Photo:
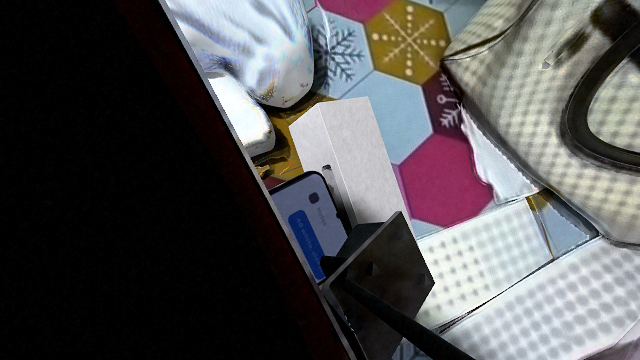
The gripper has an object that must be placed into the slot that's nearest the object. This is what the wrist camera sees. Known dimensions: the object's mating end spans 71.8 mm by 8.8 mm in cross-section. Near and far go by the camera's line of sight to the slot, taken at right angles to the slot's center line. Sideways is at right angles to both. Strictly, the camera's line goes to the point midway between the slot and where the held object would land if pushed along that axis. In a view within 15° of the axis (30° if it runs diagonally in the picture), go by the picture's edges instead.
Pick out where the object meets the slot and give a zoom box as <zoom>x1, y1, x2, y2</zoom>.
<zoom>240, 100, 460, 320</zoom>
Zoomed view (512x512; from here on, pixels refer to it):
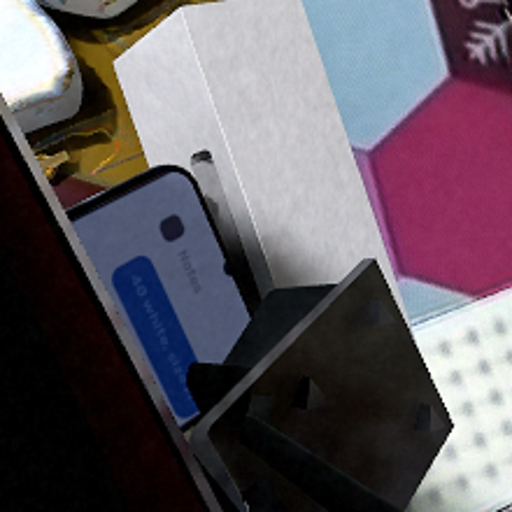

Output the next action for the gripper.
Swing the object's rear end 3° toward the top of the picture and 15° toward the viewer, pivoting on its leading end. Roll it 6° anticlockwise, as seen from its rear end. Move the object 1.7 mm toward the bottom of the picture and 6.0 mm away from the viewer. Then push it straight in.
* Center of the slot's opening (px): (237, 265)
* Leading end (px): (229, 263)
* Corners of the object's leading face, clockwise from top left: (183, 168), (194, 168), (275, 356), (261, 348)
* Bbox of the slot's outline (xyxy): [191, 150, 284, 379]
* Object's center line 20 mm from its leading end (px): (173, 297)
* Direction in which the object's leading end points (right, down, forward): [0.84, -0.43, 0.34]
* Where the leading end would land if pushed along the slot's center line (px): (245, 255)
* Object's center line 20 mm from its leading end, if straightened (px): (177, 290)
